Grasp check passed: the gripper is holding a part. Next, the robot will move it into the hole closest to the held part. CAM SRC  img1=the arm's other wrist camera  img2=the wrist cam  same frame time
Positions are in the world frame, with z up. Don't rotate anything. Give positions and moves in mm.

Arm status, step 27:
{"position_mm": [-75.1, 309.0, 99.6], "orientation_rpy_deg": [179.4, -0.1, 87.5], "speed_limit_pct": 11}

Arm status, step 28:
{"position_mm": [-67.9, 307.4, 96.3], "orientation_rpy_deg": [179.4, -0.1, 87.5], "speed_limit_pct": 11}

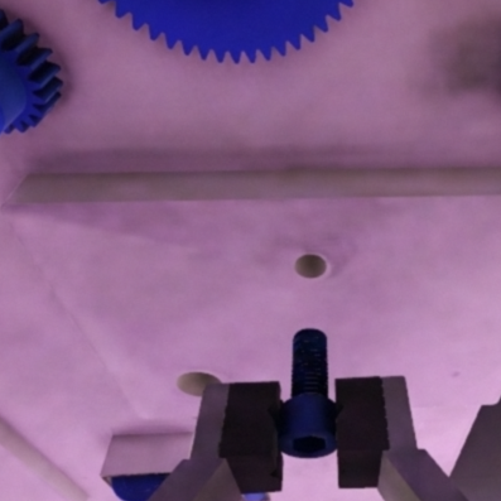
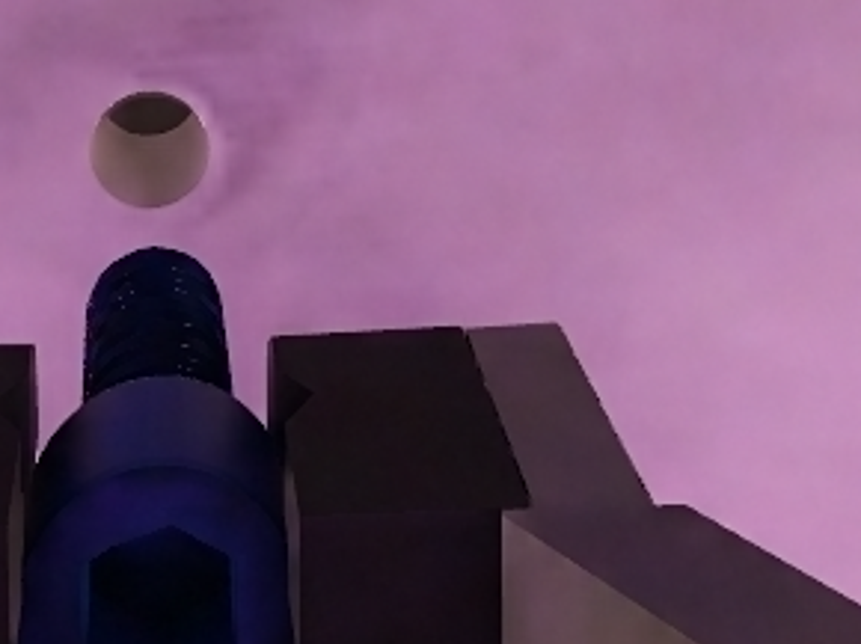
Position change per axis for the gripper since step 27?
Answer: [7.2, -1.6, -3.3]
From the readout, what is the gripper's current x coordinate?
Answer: -67.9
